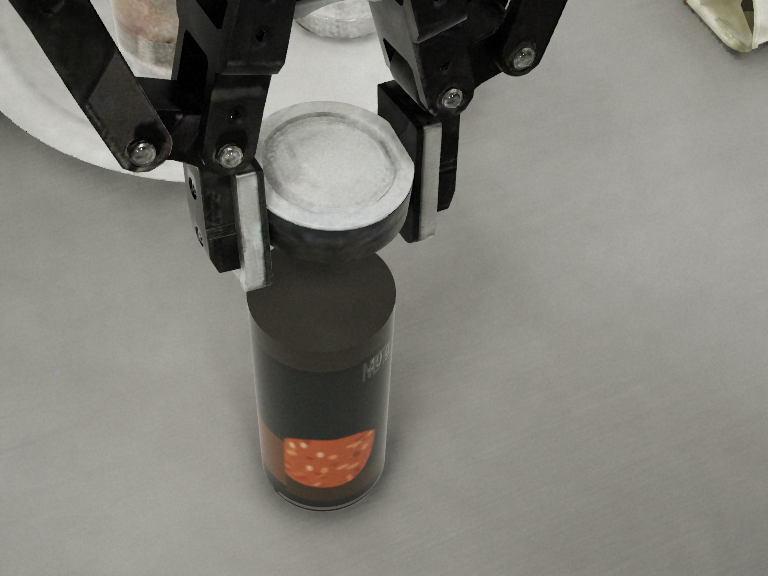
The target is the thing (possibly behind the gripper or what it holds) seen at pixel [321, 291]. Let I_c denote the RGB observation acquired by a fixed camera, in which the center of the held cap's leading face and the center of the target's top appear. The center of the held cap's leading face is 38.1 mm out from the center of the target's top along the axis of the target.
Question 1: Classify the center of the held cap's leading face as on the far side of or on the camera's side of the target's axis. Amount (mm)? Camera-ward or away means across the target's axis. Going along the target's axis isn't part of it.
camera's side, 1.1 mm
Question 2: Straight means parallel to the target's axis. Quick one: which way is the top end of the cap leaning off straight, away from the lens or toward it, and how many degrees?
Toward the lens, 1.5°
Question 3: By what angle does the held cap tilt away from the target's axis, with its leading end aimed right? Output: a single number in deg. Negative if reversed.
-4.1
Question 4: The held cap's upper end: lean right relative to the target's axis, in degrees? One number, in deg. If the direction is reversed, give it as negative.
+4.1
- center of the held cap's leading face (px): (325, 197)
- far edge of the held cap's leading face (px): (325, 137)
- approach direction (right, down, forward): [-0.04, 0.62, 0.78]
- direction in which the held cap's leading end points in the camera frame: [-0.11, 0.60, 0.79]
